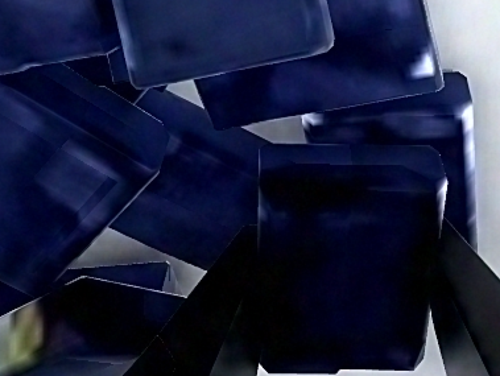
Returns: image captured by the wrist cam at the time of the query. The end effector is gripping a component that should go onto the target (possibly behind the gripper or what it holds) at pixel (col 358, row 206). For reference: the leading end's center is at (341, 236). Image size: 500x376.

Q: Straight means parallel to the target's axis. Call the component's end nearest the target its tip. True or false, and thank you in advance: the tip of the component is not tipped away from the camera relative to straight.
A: False

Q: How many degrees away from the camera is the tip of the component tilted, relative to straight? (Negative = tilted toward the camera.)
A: 5.1°

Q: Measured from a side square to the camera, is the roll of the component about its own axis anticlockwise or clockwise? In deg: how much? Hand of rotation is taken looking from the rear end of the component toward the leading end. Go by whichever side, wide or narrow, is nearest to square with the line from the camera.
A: 6.7° clockwise

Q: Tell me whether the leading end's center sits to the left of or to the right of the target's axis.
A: left

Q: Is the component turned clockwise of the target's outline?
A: Yes.

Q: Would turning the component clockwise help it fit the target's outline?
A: No.

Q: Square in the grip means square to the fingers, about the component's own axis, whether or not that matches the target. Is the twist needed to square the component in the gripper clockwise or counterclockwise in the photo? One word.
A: counterclockwise

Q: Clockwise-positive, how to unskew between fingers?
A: -6.2°
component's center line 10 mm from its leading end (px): (344, 273)
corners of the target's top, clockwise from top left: (307, 122), (385, 117), (402, 281), (334, 284)
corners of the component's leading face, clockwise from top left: (259, 139), (435, 141), (412, 321), (257, 321)
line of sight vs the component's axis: 42.3°
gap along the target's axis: 6.3 mm
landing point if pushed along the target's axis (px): (342, 213)
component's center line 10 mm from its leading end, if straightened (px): (339, 276)
